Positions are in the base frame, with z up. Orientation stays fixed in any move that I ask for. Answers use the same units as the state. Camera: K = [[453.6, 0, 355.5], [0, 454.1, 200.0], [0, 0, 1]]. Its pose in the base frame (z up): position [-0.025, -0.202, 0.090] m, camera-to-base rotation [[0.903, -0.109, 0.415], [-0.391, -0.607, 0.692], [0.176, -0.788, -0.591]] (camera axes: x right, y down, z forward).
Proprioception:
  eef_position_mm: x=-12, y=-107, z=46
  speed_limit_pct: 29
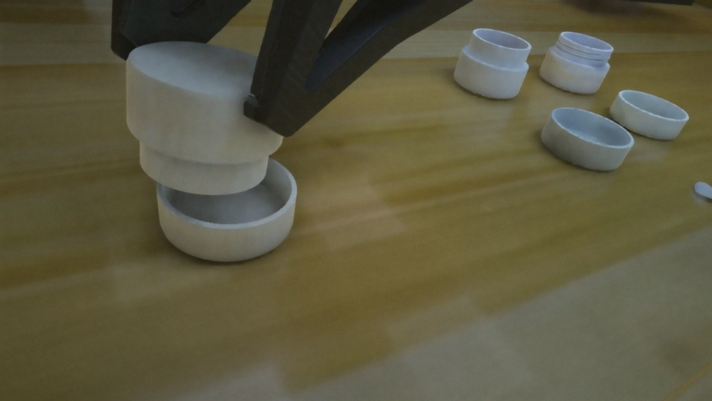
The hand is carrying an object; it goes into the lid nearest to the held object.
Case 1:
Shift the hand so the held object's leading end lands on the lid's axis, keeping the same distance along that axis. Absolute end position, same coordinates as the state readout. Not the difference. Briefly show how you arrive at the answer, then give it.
Now at x=-12, y=-107, z=46
Move by x=5, y=-2, z=0
x: -12 + 5 = -7
y: -107 - 2 = -109
z: 46 + 0 = 46
Answer: x=-7, y=-109, z=46
